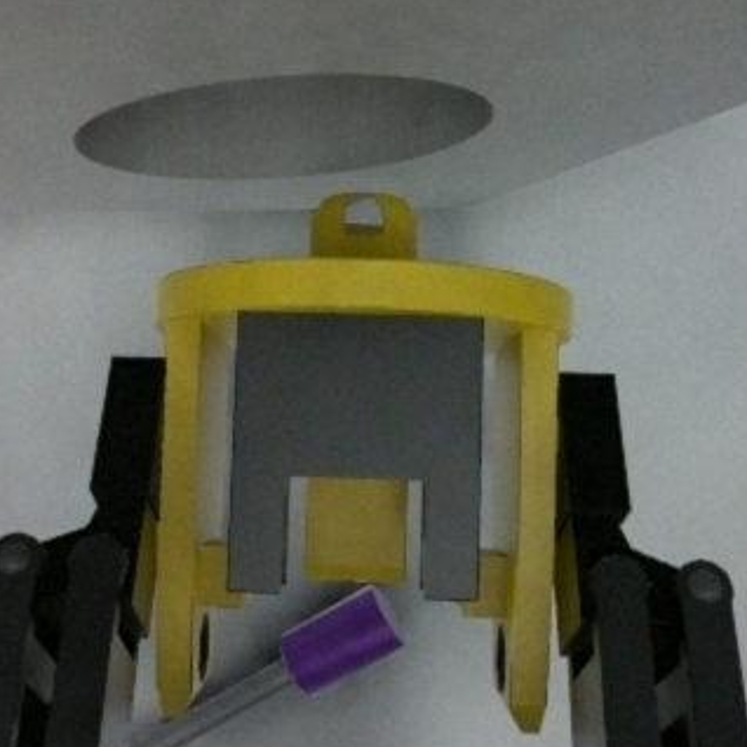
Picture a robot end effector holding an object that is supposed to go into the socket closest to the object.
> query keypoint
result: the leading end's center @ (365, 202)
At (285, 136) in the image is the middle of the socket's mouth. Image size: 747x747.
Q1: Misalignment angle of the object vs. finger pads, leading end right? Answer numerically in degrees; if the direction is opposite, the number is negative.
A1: 0
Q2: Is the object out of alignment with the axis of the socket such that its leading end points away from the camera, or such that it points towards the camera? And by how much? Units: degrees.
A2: Away, 4°
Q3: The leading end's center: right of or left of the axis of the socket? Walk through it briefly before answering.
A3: Leading end at (365, 202), socket at (285, 136)
Gap along the axis ≈ 11.0 mm
Pushed straight in, it lands at (359, 127)
Its miss has a component of 74.7 px right
Scale that way ≈ 6.75 px/mm
Offset = 74.7 / 6.75 = 11.1 mm
Final answer: Right
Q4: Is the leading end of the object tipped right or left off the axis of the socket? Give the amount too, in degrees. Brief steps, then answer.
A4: Leading end at (365, 202)
50 mm back along its center line: (354, 546)
If it were straight, that would be at (391, 542)
The difference has a component of 37.2 px left
At about 6.92 px/mm, that's 37.2 / 6.92 = 5.4 mm
Its rear end leans asin(5.4 / 50) = 6° that way, so its leading end points right
Final answer: Right, 6°
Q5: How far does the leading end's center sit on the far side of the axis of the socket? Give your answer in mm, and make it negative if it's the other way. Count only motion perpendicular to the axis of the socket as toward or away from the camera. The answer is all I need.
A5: -1.9
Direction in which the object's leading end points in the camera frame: [0.03, -1.00, 0.09]
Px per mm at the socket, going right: 6.7
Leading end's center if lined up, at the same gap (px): (290, 210)
